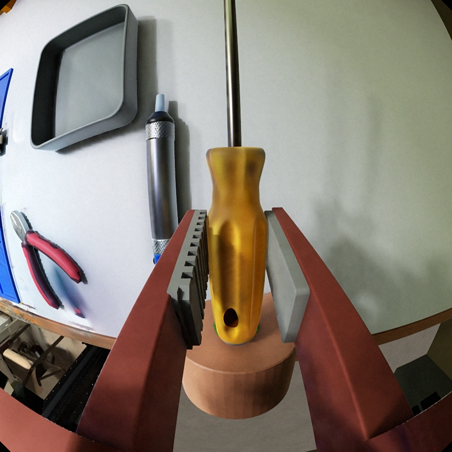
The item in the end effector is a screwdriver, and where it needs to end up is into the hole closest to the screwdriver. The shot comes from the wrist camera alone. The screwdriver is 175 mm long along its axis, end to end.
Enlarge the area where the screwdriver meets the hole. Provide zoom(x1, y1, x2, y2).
zoom(100, 170, 370, 440)
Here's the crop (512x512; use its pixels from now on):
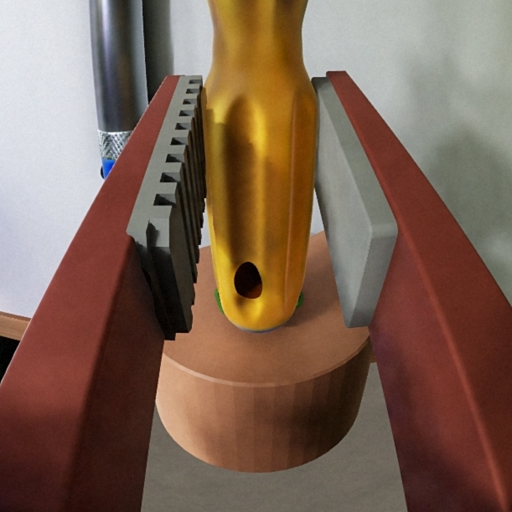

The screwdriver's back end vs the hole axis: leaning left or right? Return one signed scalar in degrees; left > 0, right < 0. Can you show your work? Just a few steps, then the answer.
Leading end at [258, 315]
50 mm back along its center line: [258, 115]
If it were straight, that would be at [256, 106]
The difference has a component of 1.4 px right
At about 5.46 px/mm, that's 1.4 / 5.46 = 0.3 mm
Its back end leans asin(0.3 / 50) = 0° that way
Answer: 0

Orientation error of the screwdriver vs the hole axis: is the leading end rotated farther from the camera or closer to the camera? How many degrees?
farther, 7°

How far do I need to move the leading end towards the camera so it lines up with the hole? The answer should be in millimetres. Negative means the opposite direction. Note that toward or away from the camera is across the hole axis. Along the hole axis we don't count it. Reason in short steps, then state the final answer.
Leading end at [258, 315], hole at [258, 295]
Gap along the axis ≈ 2.9 mm
Pushed straight in, it lands at [258, 324]
Its miss has a component of 29.5 px closer to the camera
Scale that way ≈ 2.41 px/mm
Offset = 29.5 / 2.41 = 12.2 mm
Answer: -12.2

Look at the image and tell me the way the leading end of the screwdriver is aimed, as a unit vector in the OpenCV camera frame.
[0.03, 0.95, 0.31]

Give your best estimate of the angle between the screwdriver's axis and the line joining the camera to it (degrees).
43°

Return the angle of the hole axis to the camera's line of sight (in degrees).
53°
